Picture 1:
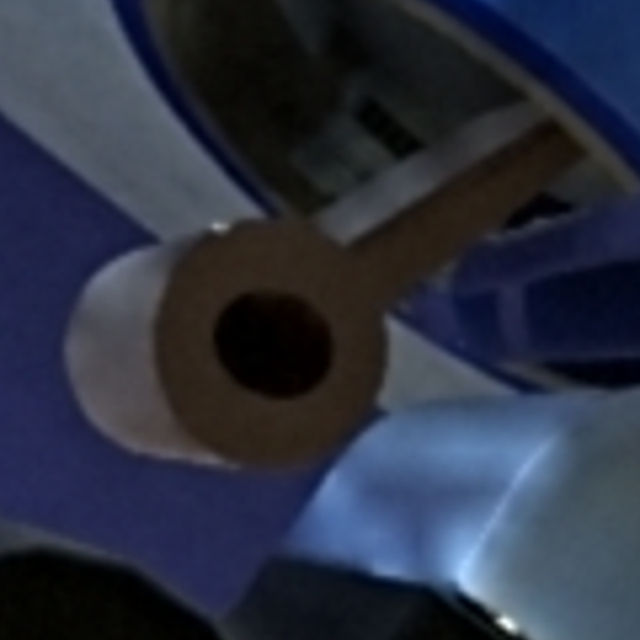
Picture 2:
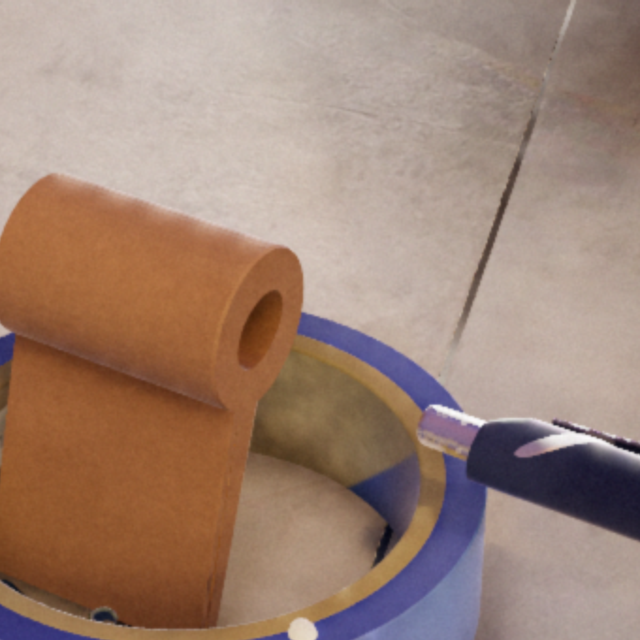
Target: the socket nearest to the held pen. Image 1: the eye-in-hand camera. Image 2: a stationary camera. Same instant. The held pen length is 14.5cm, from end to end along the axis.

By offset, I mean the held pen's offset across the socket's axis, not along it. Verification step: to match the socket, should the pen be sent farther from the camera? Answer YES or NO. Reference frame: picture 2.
NO
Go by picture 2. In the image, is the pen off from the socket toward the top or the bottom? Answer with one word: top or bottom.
bottom
